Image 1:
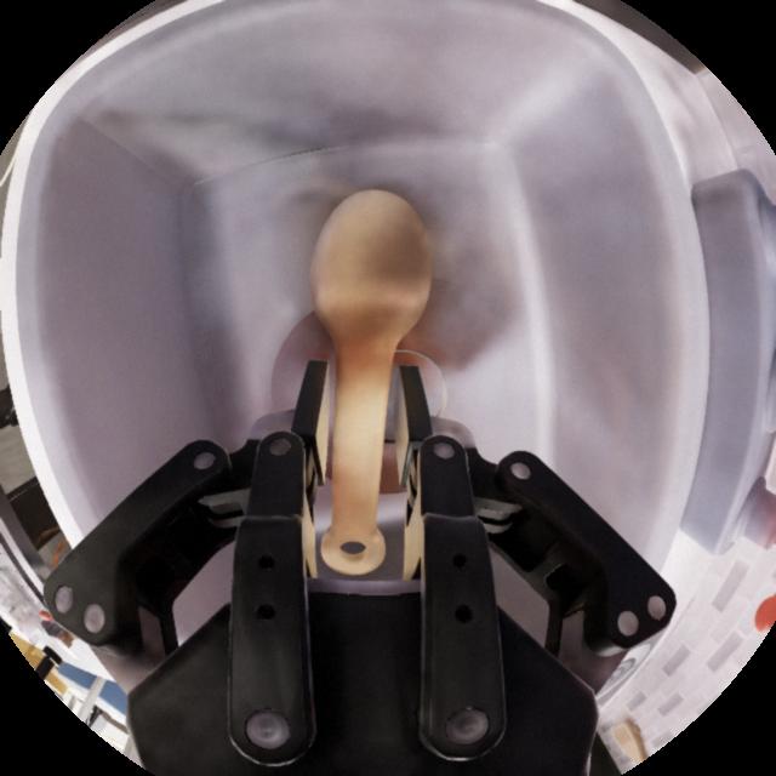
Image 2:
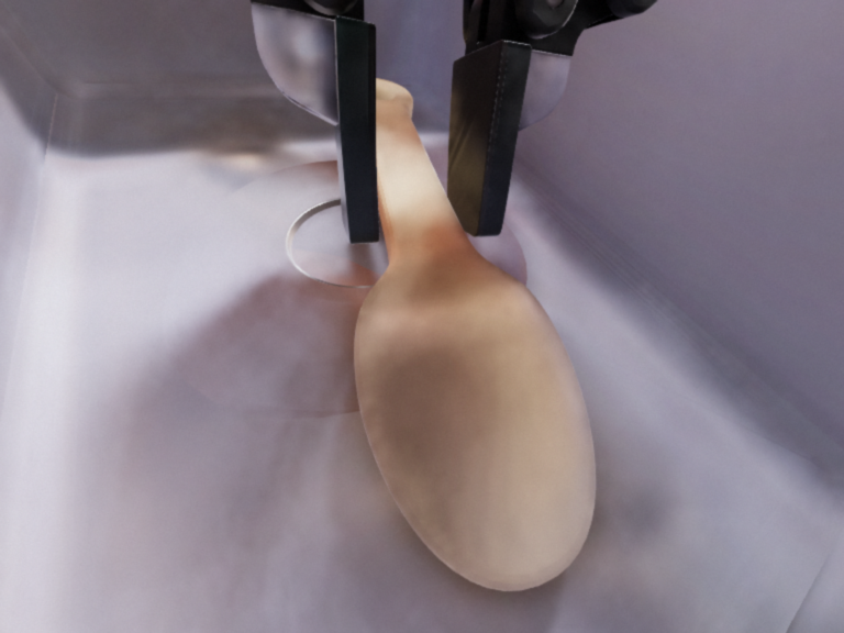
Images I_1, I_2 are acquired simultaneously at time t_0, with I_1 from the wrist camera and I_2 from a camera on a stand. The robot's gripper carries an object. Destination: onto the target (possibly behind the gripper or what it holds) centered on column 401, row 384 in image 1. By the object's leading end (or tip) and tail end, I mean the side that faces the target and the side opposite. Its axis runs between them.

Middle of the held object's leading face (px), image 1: (355, 400)
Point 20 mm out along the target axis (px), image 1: (410, 396)
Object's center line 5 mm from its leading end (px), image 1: (355, 403)
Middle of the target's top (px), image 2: (361, 247)
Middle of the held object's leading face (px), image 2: (419, 223)
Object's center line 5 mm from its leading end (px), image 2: (421, 208)
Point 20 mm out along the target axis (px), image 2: (360, 177)
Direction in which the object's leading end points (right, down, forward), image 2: [-0.15, 0.56, 0.81]
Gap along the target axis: 2.3 mm
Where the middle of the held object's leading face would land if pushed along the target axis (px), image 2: (417, 229)
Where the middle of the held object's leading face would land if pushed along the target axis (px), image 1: (355, 398)
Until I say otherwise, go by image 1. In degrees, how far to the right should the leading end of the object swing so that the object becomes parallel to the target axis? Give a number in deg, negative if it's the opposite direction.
0
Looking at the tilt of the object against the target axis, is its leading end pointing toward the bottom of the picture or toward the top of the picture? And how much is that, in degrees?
0 deg
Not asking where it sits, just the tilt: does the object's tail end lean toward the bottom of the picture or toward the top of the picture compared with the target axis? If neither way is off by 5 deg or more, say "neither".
neither
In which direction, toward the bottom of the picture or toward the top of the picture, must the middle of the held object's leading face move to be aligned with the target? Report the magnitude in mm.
Up, 5.2 mm
